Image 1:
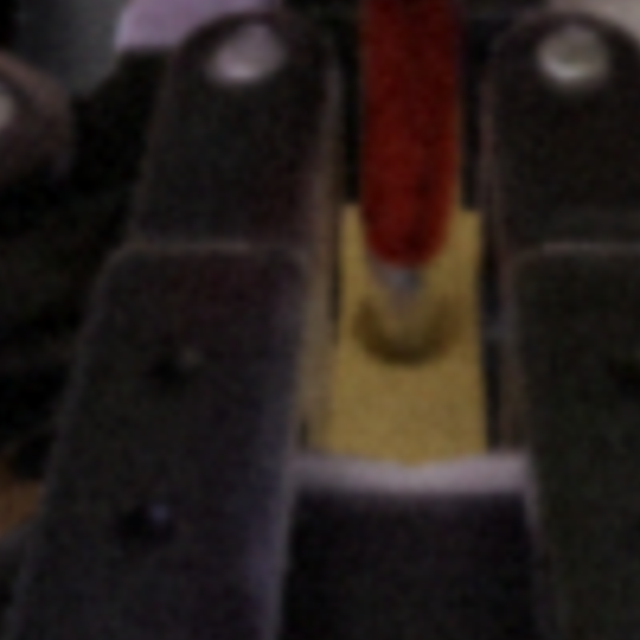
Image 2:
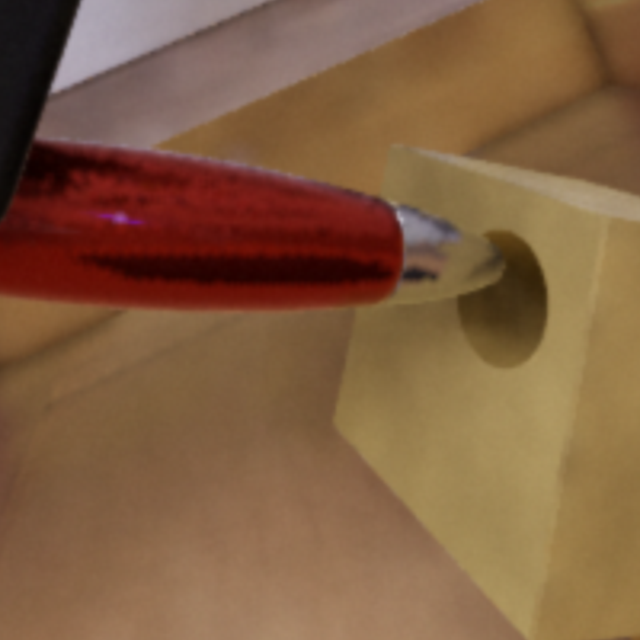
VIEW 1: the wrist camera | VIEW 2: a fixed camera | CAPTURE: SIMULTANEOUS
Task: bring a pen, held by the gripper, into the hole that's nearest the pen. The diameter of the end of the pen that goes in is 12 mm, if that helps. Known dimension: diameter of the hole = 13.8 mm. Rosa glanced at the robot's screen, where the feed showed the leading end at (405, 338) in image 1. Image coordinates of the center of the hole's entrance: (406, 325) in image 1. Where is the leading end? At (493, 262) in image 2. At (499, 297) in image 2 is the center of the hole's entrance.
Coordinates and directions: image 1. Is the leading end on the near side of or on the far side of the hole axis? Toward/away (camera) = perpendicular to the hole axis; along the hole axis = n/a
Near side

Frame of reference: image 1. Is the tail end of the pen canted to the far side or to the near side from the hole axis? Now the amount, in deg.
Far side, 1°

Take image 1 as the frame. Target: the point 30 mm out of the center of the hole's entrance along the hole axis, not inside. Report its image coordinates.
(412, 126)

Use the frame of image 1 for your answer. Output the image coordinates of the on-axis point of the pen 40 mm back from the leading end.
(408, 56)

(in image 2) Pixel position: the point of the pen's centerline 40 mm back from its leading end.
(130, 225)

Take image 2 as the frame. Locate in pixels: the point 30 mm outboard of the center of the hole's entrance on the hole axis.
(241, 268)

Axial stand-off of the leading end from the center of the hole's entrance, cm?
0.1 cm

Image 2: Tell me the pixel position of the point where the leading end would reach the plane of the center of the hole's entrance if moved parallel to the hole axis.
(502, 264)

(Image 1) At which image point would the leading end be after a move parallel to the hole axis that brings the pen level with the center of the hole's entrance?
(404, 346)
